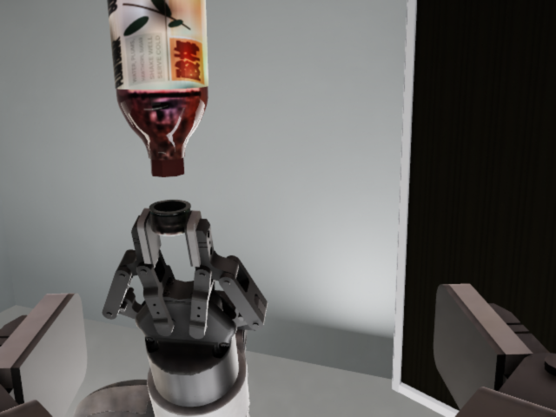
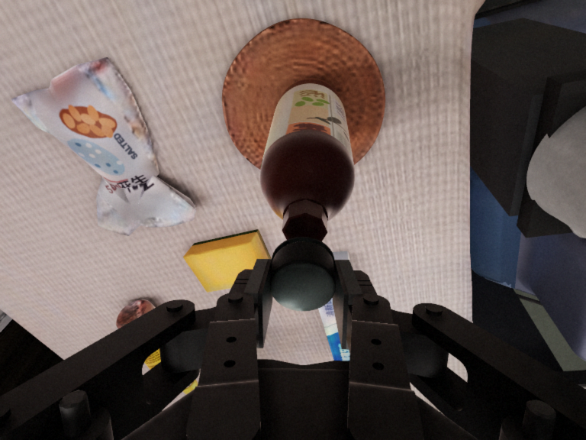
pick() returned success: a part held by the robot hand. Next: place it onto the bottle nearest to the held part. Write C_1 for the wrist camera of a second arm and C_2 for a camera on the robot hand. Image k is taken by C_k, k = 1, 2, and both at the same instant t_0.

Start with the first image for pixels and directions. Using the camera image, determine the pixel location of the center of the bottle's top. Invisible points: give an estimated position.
(167, 173)
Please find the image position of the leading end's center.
(170, 206)
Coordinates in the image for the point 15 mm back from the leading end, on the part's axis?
(171, 225)
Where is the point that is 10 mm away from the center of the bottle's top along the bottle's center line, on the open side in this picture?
(168, 187)
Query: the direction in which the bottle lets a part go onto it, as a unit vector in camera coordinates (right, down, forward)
[-0.01, -0.97, -0.26]
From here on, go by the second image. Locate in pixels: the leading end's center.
(302, 262)
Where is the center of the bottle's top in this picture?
(304, 231)
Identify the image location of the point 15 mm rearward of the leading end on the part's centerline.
(302, 284)
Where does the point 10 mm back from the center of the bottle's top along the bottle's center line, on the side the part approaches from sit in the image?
(304, 243)
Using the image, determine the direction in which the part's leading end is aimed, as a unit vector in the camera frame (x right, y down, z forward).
[0.03, -0.53, 0.85]
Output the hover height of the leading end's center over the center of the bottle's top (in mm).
23.5 mm
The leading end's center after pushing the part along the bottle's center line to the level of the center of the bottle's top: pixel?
(304, 231)
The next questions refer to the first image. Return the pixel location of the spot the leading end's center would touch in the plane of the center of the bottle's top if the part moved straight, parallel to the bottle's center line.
(168, 174)
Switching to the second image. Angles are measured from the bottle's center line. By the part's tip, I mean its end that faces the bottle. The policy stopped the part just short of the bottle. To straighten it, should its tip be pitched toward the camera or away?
Its tip should be pitched toward the camera.
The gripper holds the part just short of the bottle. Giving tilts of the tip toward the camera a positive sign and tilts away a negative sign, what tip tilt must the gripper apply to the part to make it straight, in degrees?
+5°
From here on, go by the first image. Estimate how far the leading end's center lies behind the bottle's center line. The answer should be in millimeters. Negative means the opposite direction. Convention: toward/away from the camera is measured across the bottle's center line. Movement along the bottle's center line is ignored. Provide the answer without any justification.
-0.2
